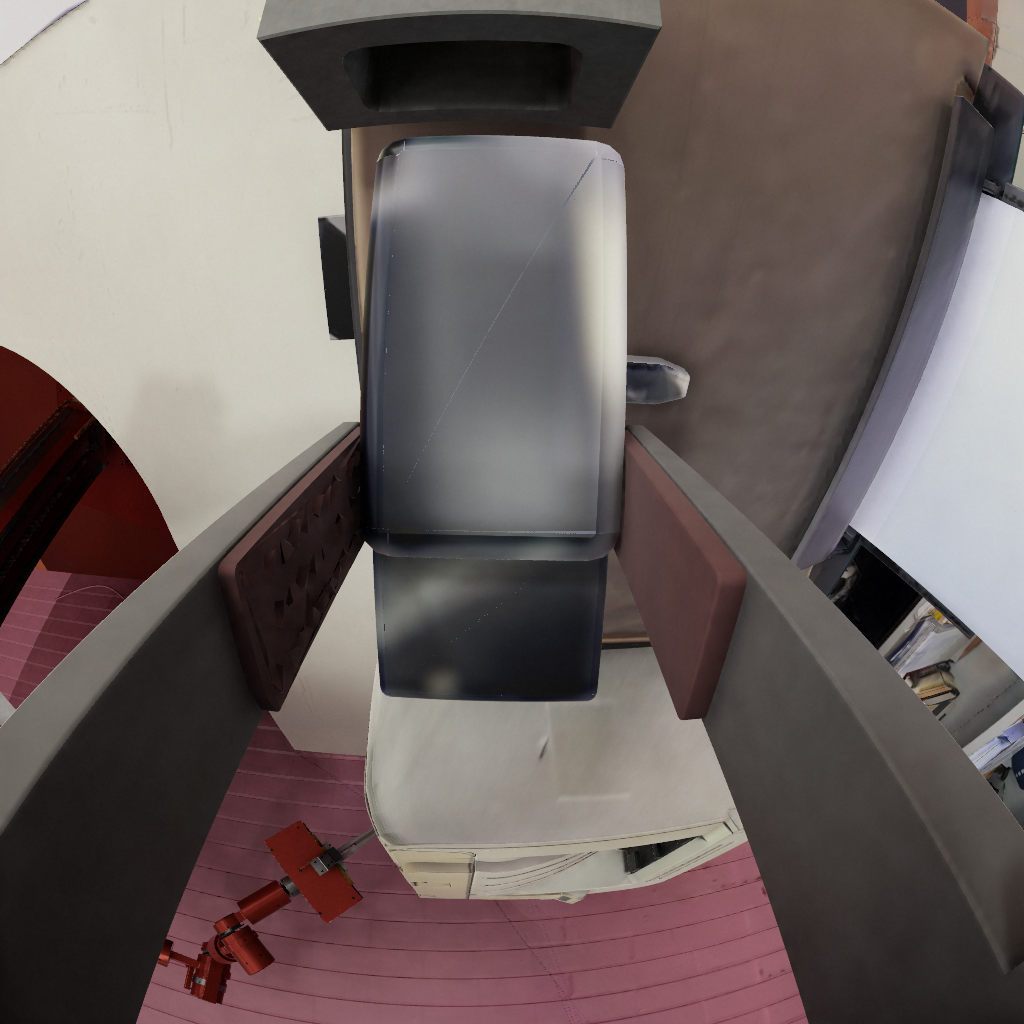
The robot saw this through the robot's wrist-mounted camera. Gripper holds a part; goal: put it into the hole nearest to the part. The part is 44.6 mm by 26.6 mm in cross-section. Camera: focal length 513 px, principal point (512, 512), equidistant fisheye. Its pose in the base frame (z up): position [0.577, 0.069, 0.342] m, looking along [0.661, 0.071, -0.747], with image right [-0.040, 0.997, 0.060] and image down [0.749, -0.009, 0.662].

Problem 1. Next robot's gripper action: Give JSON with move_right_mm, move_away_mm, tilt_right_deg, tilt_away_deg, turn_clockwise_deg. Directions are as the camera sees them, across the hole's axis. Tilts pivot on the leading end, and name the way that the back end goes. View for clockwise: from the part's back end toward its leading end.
{"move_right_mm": -8.1, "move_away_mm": -0.4, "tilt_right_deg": 1, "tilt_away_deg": 6, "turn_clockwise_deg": 1}
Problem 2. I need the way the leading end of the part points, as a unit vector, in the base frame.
[-0.84, 0.02, -0.54]
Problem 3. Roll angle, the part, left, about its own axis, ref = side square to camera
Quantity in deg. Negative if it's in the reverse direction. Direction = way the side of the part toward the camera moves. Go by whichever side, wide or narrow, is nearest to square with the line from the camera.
1
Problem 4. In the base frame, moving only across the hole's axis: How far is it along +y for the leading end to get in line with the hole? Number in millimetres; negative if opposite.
-8.1
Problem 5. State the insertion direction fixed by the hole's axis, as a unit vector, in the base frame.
[-0.90, 0.01, -0.44]
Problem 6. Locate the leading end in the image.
(501, 160)
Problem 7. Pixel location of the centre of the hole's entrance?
(463, 78)
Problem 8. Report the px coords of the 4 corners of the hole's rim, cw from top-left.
(335, 51), (587, 45), (568, 112), (368, 114)
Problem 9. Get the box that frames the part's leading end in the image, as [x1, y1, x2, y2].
[386, 133, 616, 191]
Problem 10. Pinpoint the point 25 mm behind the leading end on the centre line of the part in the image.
(497, 275)
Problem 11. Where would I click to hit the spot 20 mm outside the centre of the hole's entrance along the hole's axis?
(459, 158)
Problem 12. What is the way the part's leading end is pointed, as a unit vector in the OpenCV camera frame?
[0.03, -0.99, -0.16]
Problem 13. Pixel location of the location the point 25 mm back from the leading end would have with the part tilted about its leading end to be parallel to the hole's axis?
(497, 278)
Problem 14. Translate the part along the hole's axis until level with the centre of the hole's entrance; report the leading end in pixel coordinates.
(503, 80)
